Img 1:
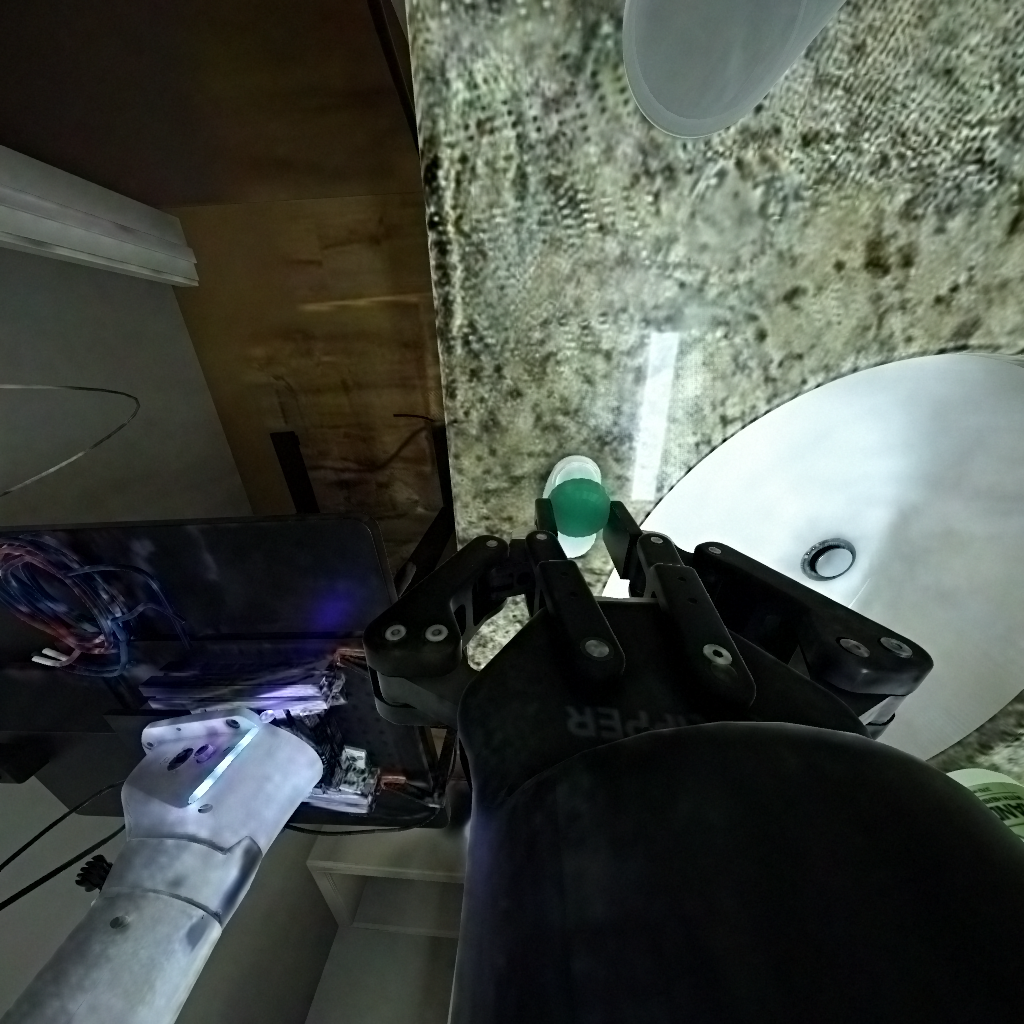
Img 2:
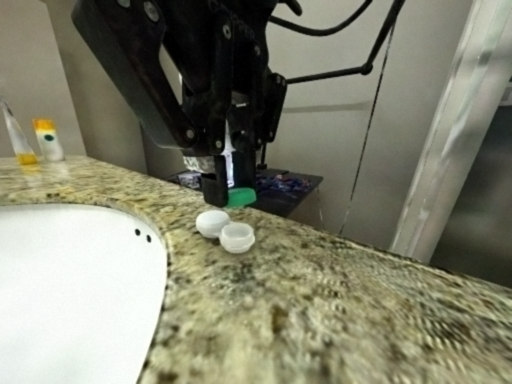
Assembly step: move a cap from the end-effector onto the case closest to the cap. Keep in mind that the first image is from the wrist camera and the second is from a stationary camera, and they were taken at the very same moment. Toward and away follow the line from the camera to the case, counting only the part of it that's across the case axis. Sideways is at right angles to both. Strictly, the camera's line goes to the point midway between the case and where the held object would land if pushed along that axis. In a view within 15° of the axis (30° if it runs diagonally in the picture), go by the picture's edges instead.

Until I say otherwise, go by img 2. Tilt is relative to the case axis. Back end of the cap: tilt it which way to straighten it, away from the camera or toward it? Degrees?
Toward the camera, 10.0°

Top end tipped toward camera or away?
away

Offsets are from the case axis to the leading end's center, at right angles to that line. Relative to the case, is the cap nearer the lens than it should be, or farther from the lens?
Farther

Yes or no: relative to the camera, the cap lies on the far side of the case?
Yes

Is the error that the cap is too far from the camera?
Yes

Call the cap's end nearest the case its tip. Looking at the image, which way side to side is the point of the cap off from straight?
Right

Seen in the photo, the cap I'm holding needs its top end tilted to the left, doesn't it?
No
